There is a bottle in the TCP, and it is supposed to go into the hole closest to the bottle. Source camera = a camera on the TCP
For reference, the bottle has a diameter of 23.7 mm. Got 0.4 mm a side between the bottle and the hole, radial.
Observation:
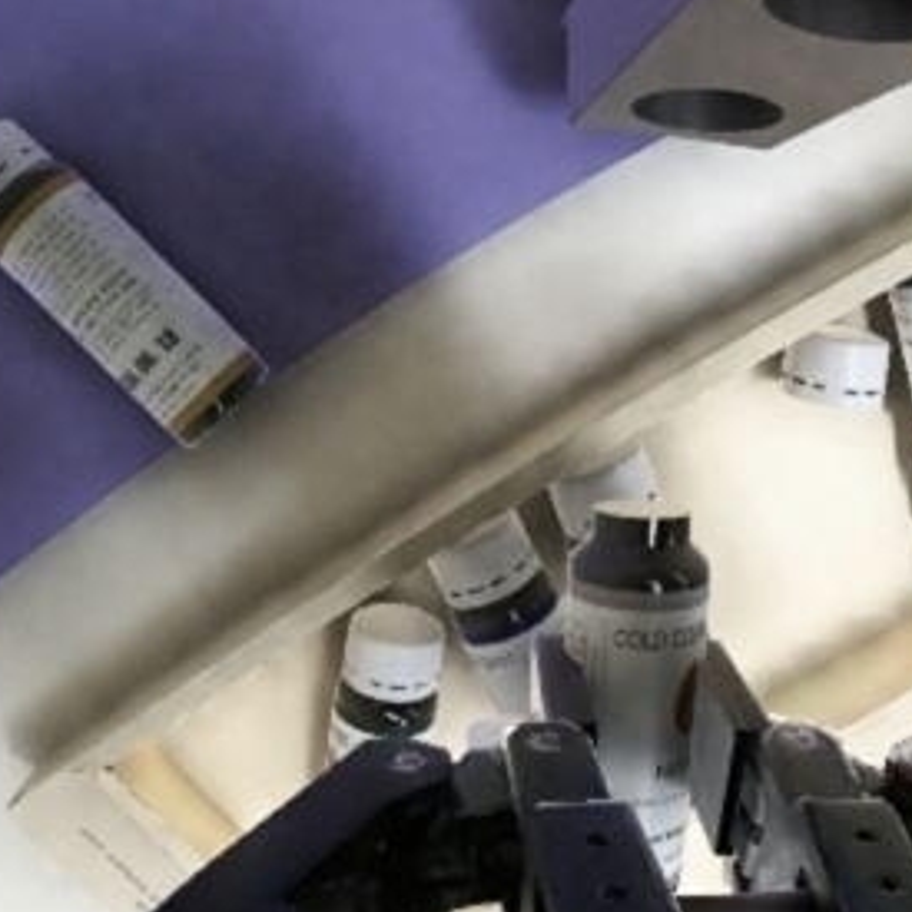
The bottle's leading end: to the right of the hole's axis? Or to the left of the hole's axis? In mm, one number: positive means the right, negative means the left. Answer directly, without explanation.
-9.2
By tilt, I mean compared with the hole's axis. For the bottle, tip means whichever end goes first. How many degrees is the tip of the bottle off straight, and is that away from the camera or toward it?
4°, toward the camera
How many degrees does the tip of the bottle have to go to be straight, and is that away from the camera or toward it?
4°, away from the camera
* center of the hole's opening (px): (707, 111)
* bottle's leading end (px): (642, 508)
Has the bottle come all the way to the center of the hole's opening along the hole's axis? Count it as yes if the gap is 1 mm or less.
no
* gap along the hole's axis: 65.8 mm
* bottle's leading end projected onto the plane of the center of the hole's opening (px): (649, 109)
